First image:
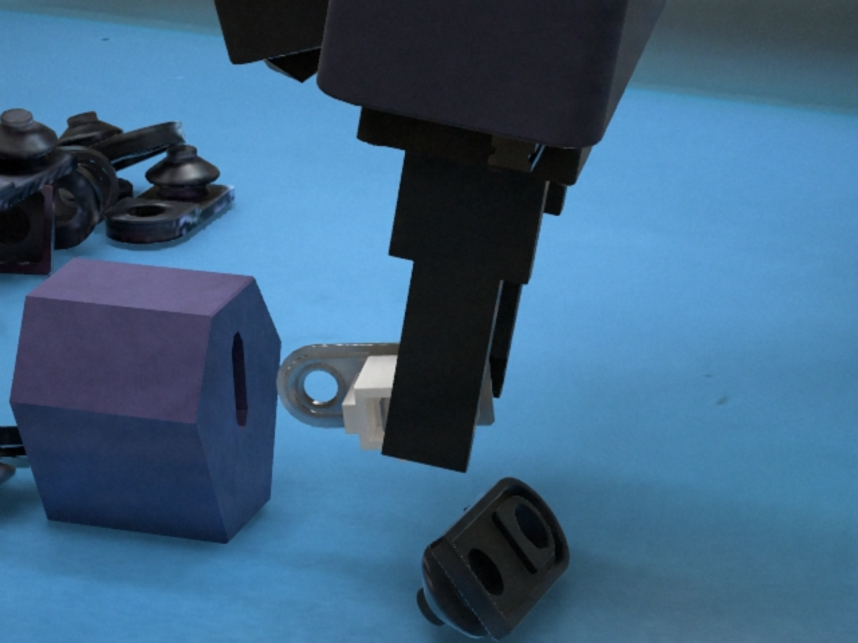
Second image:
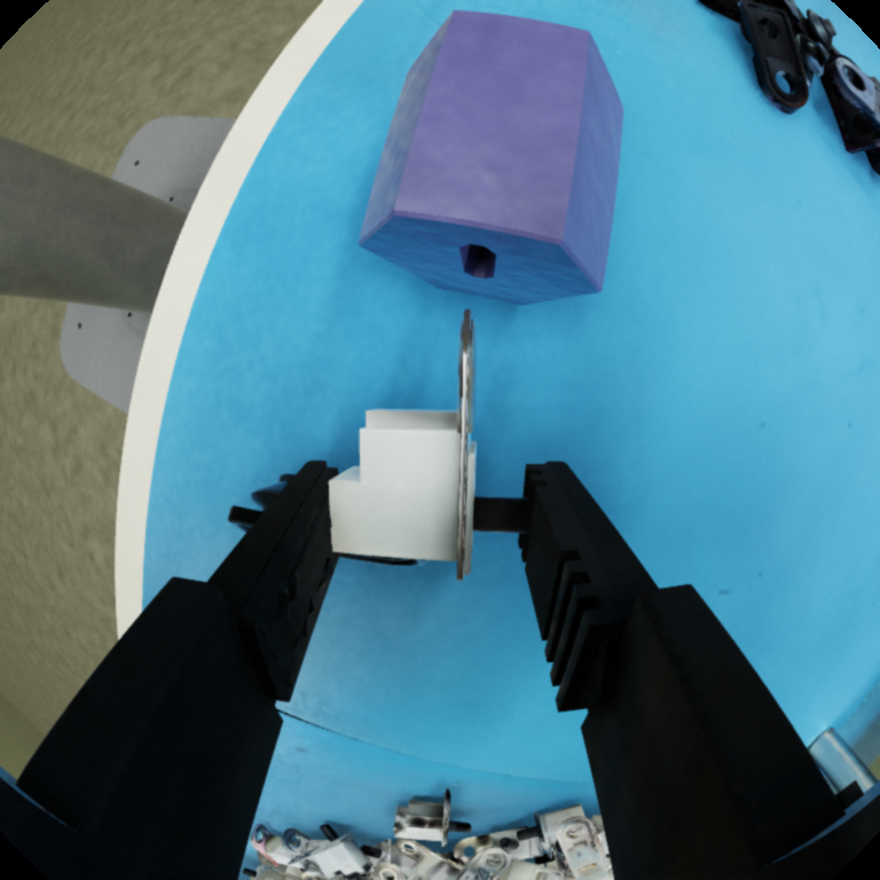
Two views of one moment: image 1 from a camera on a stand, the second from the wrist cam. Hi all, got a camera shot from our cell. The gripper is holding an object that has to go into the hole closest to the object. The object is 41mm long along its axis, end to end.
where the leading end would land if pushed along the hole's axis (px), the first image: (239, 382)
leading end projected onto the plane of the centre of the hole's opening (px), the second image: (478, 264)
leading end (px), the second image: (468, 310)
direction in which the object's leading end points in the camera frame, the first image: [-0.98, 0.02, 0.20]
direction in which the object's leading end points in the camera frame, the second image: [0.02, -0.99, -0.12]
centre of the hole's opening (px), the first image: (239, 381)
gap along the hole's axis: 0.008 m
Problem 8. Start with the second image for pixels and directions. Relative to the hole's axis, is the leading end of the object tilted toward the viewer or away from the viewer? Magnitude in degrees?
3.8° away
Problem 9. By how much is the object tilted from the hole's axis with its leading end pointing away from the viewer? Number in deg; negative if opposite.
3.8
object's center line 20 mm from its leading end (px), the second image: (466, 437)
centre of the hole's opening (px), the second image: (478, 263)
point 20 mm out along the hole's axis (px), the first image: (337, 392)
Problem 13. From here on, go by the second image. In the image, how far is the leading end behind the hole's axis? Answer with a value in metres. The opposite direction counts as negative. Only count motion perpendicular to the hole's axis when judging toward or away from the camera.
0.000
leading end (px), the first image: (277, 387)
